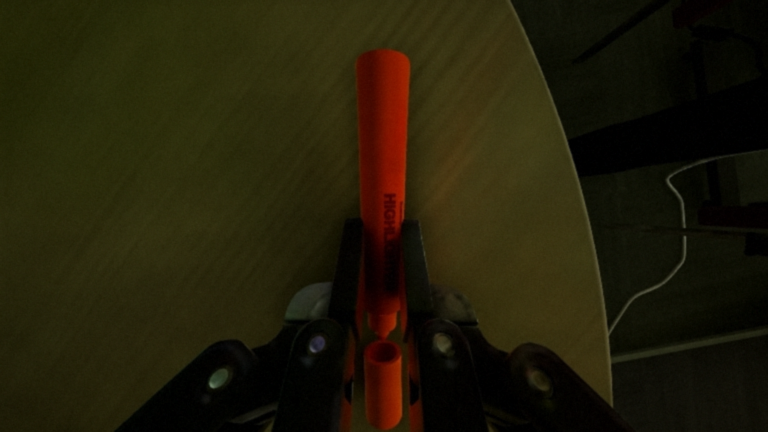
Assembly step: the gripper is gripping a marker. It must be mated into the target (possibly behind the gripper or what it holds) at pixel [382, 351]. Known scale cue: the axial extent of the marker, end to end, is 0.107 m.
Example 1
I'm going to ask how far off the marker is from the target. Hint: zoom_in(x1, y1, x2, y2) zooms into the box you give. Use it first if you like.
zoom_in(310, 250, 440, 380)
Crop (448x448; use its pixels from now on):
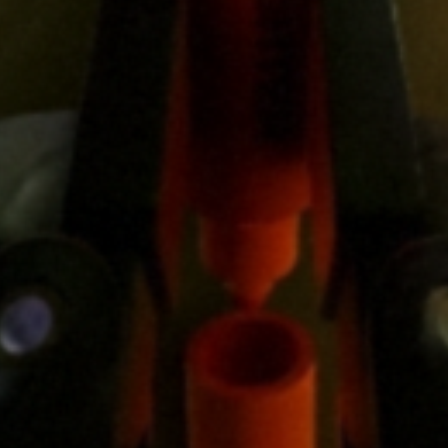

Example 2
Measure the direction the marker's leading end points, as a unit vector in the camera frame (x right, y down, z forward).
[0.00, 0.98, 0.18]

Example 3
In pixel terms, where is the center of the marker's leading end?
[248, 317]

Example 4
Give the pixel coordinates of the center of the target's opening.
[250, 350]

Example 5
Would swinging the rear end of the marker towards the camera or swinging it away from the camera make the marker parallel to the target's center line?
away

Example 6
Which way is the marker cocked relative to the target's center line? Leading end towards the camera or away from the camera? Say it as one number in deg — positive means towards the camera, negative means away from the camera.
-6.9

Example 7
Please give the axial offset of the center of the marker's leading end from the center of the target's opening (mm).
4 mm

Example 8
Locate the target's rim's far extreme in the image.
[249, 318]

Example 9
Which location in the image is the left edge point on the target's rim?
[200, 352]

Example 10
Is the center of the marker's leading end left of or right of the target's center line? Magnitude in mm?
0 mm

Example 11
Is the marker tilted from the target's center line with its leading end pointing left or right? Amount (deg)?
left, 1.2°

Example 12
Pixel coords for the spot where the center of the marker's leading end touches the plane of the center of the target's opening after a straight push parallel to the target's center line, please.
[249, 348]
